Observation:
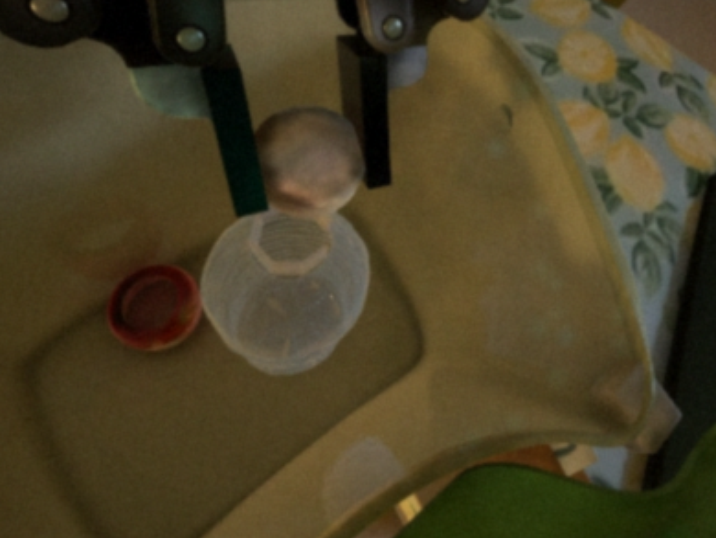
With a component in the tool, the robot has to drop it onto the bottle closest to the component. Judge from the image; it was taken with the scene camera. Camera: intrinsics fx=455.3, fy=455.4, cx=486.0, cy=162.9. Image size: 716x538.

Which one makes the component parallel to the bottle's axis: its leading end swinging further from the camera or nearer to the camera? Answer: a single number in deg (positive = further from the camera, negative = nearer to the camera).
-6
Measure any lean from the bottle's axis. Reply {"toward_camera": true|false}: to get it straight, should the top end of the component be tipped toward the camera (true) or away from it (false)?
{"toward_camera": false}
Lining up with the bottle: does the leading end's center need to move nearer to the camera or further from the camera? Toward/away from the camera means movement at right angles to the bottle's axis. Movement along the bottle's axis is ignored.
nearer
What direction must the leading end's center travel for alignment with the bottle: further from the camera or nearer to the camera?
nearer
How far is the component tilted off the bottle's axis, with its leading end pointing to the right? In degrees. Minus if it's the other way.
-2
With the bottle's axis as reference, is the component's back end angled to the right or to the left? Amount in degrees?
2° right
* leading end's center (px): x=308, y=170
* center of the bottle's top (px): x=292, y=230
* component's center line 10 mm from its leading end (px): x=310, y=157
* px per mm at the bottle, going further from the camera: 3.2
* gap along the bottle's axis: 16.6 mm
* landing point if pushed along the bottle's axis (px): x=306, y=193
